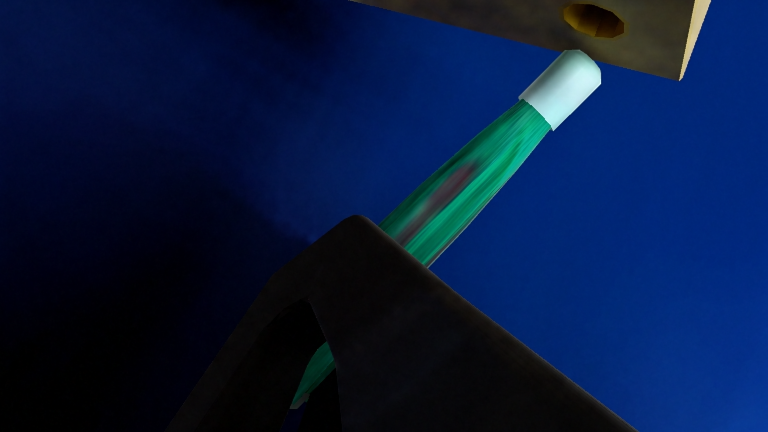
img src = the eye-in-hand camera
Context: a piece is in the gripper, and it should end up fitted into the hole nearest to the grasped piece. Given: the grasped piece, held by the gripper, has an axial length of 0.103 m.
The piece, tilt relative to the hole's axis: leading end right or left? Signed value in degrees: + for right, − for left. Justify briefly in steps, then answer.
Leading end at (589, 60)
20 mm back along its center line: (461, 187)
If it were straight, that would be at (525, 225)
The difference has a component of 74.7 px left
At about 9.13 px/mm, that's 74.7 / 9.13 = 8.2 mm
Its back end leans asin(8.2 / 20) = 24° that way, so its leading end points right
Answer: 24
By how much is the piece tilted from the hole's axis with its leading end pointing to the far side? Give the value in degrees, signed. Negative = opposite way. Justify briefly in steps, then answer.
If it were straight, the piece would be seen about 66° from end-on
It's seen about 77° from end-on
Its back end leans 77 - 66 = 11° to the far side, so its leading end points to the near side
Answer: -11
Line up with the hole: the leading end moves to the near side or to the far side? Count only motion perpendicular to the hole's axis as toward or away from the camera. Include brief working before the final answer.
Leading end at (589, 60), hole at (593, 21)
Gap along the axis ≈ 1.9 mm
Pushed straight in, it lands at (595, 44)
Its miss has a component of 21.9 px to the far side
Scale that way ≈ 4.3 px/mm
Offset = 21.9 / 4.3 = 5.1 mm
Answer: Near side
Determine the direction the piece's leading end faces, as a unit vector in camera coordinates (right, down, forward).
[0.70, -0.70, -0.10]
